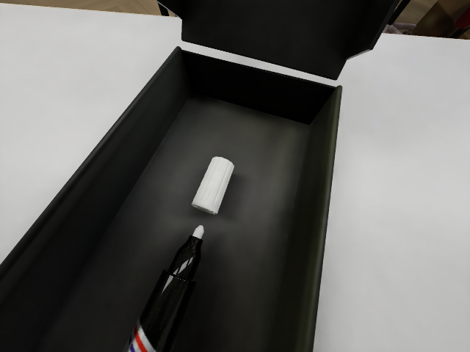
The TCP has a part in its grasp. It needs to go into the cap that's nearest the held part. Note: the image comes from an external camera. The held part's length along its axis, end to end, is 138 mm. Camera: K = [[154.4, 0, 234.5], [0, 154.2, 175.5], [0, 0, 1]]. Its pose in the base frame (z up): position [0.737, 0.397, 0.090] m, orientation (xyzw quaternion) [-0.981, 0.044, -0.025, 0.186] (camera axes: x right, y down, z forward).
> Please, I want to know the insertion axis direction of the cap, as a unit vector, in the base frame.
[0.41, 0.91, 0.00]

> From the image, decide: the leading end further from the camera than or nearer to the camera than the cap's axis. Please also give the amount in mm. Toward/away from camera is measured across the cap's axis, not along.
Can't tell exactly from this view: probably between 8 mm nearer and 12 mm further. I'd look again from closer, or from another side.

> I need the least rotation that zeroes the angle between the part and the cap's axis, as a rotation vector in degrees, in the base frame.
[8, -4, 0]

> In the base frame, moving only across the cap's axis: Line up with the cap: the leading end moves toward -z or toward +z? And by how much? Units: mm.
Unclear from this view: somewhere between 8 mm -z and 1 mm +z. I'd look again from closer, or from another side.

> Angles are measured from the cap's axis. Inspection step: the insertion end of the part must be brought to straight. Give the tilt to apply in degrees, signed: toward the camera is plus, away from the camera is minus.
9°

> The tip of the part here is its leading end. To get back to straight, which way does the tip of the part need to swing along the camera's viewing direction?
Toward the camera

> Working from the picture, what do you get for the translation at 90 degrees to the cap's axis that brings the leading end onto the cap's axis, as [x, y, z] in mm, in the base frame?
[-1.7, 0.8, -0.4]

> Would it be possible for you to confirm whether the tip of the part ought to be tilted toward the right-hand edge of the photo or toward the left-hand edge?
It ought to be tilted toward the left-hand edge.

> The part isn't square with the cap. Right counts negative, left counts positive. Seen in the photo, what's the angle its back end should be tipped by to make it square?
-2°
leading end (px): (201, 225)
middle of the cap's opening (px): (204, 209)
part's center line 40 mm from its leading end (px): (154, 335)
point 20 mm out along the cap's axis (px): (186, 252)
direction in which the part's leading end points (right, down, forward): [0.31, -0.81, 0.50]
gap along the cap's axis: 7 mm
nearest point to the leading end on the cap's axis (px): (198, 224)
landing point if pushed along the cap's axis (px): (207, 211)
